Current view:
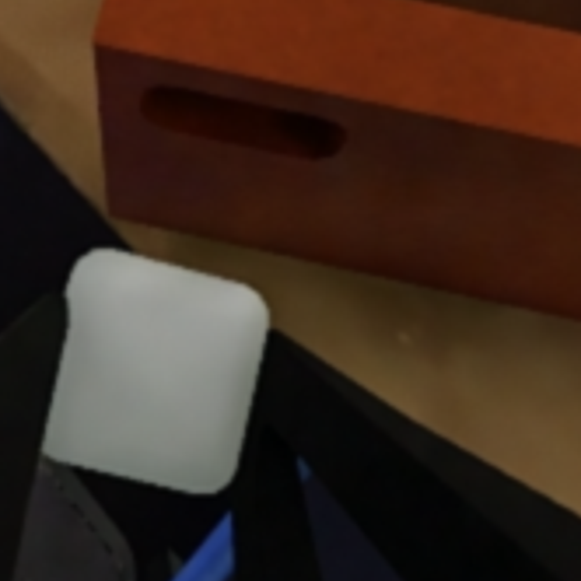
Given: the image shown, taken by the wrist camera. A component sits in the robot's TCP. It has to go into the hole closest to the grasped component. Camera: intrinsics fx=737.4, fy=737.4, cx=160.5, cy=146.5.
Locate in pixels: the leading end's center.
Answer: x=177, y=267

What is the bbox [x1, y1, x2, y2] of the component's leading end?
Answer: [90, 243, 263, 290]

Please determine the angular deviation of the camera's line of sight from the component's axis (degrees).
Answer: 88 deg

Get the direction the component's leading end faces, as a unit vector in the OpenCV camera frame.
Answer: [0.25, -0.95, 0.19]

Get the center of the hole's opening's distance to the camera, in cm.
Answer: 11.7 cm

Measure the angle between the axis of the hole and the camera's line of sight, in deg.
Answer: 65 deg

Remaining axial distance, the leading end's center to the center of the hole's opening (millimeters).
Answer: 24 mm

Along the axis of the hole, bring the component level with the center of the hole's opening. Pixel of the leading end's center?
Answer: x=206, y=126

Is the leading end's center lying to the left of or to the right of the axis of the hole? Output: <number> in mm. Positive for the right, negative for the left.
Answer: -5

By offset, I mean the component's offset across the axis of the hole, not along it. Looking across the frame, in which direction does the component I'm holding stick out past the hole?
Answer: To the left.

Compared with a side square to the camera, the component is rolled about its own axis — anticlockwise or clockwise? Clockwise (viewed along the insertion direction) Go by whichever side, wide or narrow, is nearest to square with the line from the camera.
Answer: Clockwise

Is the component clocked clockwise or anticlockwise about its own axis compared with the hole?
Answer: Clockwise

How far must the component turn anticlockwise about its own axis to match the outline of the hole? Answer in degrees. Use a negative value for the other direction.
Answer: 9

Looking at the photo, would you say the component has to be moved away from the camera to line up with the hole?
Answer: No

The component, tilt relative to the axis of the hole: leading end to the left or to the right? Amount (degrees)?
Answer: Right, 3 deg

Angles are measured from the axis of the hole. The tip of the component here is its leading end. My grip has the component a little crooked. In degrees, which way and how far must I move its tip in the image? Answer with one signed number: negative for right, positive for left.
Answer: 3°

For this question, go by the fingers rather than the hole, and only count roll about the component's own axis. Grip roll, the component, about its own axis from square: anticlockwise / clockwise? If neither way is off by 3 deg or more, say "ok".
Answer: ok

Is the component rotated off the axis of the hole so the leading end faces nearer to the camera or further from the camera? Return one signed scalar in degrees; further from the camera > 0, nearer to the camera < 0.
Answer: -11

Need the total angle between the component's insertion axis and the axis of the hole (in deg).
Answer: 11 deg

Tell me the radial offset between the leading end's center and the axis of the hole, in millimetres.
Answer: 6 mm
